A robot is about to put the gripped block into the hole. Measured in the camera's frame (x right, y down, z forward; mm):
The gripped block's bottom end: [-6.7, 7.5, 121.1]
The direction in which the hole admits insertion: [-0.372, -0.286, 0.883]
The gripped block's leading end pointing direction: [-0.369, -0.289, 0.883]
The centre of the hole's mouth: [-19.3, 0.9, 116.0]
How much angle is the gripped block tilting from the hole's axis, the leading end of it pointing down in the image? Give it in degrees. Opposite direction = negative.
0
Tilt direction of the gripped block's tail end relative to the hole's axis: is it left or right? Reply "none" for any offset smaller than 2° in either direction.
none
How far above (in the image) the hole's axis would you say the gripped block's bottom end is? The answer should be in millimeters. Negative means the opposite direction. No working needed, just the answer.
-8
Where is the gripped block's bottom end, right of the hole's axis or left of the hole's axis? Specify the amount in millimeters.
right, 13 mm
